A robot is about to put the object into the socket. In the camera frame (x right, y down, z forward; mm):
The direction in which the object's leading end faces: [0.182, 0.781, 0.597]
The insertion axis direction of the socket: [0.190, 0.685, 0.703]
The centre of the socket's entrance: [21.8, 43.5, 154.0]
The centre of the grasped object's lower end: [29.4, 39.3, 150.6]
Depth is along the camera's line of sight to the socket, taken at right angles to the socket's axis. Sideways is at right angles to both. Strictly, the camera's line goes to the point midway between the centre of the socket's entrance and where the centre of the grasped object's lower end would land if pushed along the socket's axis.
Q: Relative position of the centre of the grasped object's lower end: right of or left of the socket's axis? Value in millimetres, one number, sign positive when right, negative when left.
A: 8.5
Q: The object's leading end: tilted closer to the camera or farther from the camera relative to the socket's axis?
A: Closer
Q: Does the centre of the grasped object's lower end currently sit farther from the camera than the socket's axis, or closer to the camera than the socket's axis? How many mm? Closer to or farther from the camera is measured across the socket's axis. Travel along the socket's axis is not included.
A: Farther, 0.6 mm
